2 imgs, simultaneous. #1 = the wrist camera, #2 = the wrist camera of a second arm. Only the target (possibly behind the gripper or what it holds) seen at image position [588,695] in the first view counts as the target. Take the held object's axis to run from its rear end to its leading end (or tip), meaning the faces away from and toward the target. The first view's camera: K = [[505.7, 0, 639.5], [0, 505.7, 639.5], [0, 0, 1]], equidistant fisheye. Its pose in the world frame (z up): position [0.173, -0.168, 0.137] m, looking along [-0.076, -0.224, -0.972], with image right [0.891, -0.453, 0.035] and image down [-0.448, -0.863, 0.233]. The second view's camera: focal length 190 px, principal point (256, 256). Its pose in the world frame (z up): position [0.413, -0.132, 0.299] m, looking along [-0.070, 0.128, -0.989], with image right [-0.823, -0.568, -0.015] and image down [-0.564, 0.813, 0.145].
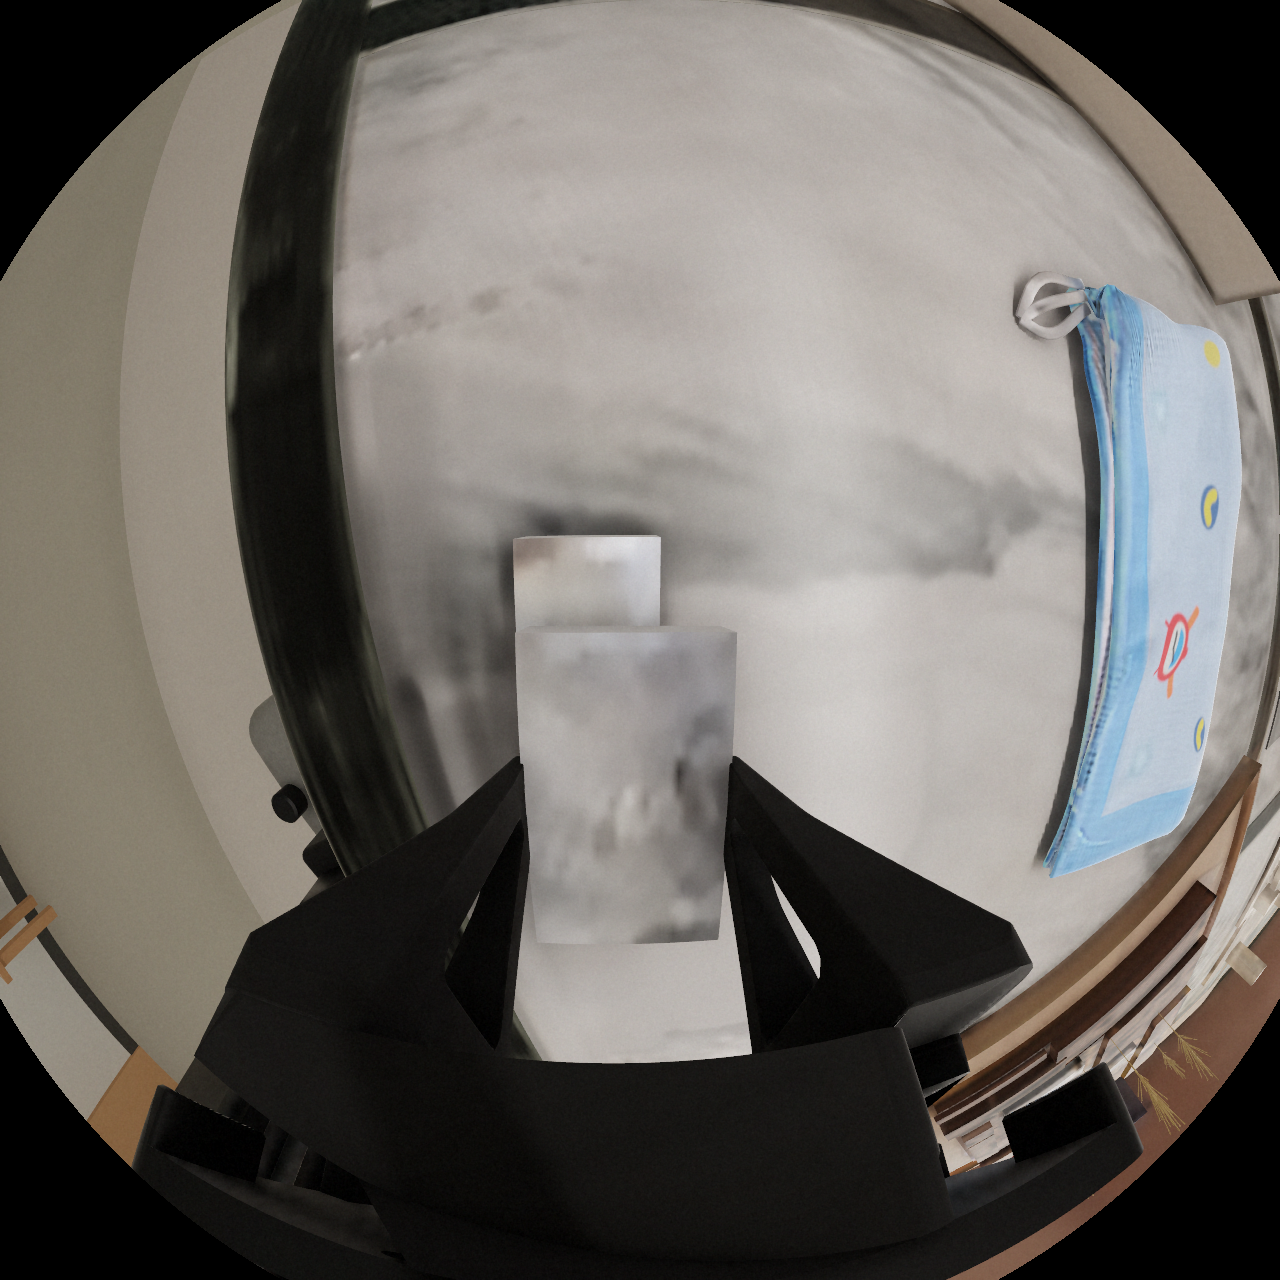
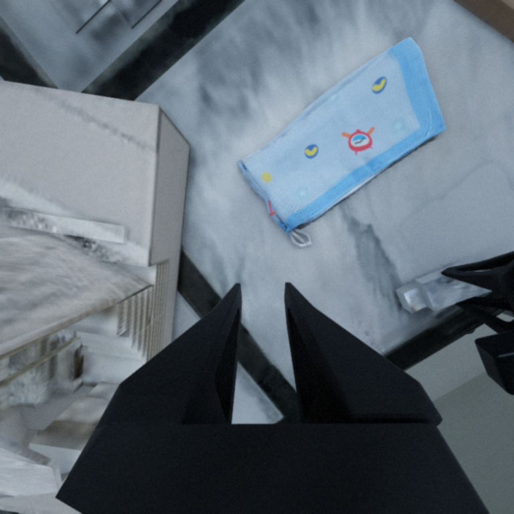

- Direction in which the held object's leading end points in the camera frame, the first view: [-0.04, -0.11, 0.99]
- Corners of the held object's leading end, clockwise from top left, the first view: (529, 625), (720, 625), (707, 902), (545, 904)
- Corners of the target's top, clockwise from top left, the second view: (403, 293), (453, 269), (461, 290), (412, 313)
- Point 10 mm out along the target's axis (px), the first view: (585, 710)
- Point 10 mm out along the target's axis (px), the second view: (438, 294)
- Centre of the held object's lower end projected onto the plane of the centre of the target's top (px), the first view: (625, 766)
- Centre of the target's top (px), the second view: (432, 292)
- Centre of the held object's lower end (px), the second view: (447, 282)
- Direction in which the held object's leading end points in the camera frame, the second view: [0.13, -0.20, 0.97]

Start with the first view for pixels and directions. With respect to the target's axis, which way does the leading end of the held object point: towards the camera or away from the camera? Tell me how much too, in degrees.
Away, 7°

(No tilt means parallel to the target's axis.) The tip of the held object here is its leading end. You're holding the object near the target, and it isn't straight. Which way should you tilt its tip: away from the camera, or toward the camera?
toward
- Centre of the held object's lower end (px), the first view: (625, 780)
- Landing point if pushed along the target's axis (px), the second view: (442, 280)

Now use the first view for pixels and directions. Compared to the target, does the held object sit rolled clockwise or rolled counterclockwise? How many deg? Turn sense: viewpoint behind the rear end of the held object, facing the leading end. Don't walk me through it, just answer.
0°

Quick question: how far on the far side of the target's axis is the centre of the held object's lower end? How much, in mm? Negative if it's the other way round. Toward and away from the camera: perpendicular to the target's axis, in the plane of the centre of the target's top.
19
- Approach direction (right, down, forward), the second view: [0.02, -0.15, 0.99]
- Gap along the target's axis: 8 mm

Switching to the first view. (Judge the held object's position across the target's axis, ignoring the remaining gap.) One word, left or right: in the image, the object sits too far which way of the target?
right

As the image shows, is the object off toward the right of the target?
Yes

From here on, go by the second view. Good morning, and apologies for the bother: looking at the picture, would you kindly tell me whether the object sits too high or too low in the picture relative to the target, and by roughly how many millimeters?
Too high, by 21 mm
